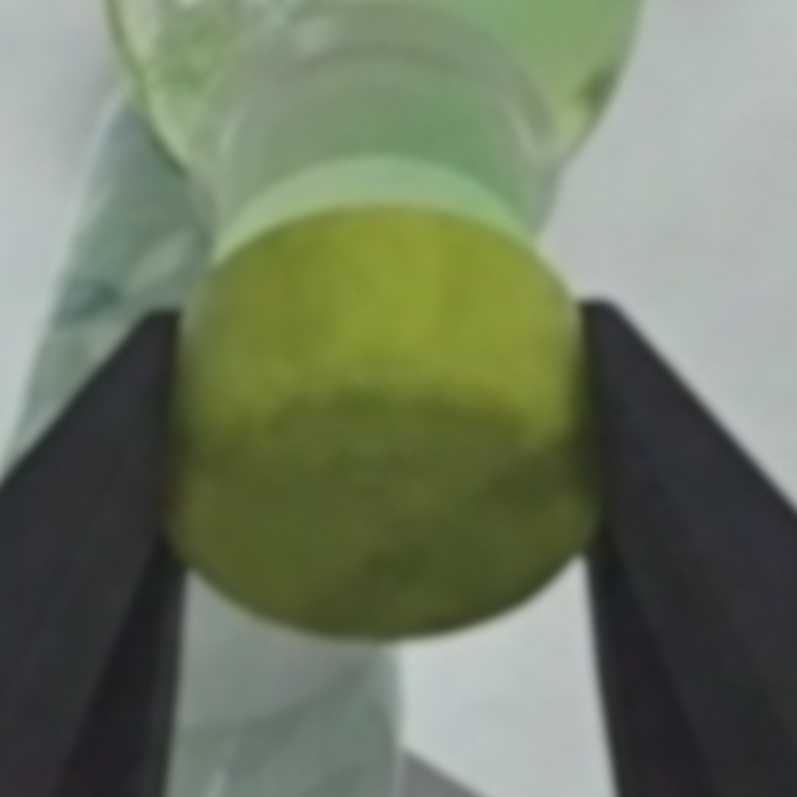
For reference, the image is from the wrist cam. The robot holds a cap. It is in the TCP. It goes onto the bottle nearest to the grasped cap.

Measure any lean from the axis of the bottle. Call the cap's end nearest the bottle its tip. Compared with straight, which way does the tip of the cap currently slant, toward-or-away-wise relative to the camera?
Toward the camera
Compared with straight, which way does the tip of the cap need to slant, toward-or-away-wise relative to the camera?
Away from the camera
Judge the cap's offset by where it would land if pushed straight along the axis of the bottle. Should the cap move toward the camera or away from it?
toward
